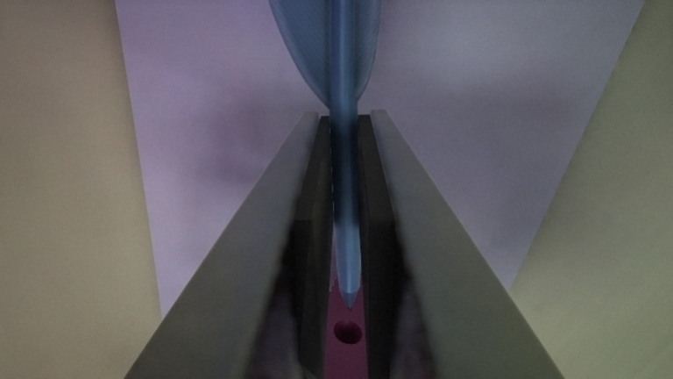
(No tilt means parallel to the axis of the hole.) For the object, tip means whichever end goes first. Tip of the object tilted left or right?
Right
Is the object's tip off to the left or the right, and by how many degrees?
The right, 16.1°
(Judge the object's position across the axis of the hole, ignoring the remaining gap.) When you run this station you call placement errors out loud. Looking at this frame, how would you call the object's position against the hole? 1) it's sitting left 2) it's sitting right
1
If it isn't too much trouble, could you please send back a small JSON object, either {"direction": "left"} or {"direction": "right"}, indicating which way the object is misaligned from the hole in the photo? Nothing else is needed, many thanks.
{"direction": "left"}
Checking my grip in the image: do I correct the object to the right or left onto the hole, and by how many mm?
Right, 1.3 mm
